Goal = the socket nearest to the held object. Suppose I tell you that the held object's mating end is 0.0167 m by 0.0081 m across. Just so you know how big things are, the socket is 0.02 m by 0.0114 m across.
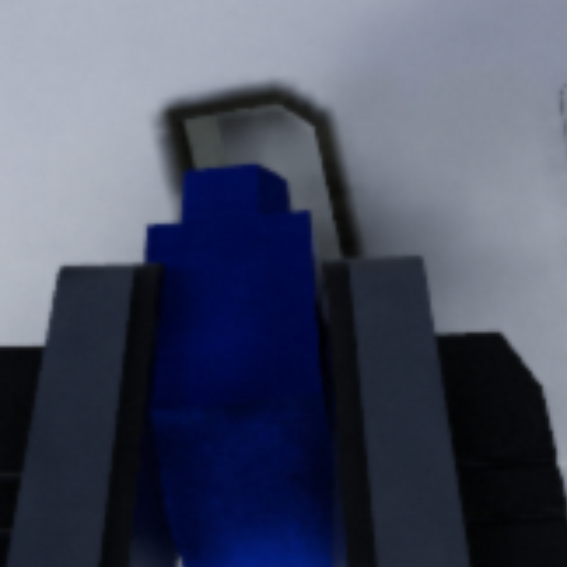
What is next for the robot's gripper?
Swing the held object's tail end 12 degrees left and 28 degrees toward the top of the picture, pivoting on its leading end. Roll it 8 degrees counterclockwise, as seen from its tail end. Then guide it straight in.
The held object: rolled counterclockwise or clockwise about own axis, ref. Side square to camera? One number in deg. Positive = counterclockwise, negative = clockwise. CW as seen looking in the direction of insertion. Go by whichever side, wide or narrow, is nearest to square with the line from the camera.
8
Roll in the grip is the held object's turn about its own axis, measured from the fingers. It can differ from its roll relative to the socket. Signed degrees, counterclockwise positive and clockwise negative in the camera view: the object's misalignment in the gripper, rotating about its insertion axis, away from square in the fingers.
6°
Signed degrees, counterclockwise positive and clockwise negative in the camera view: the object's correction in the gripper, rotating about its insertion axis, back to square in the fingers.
-6°
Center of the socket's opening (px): (267, 222)
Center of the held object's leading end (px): (249, 242)
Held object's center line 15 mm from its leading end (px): (251, 381)
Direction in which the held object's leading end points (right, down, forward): [-0.06, -0.68, 0.73]
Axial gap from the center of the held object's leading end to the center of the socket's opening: 6.8 mm
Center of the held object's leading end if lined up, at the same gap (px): (249, 242)
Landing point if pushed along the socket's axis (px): (267, 222)
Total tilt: 31 degrees
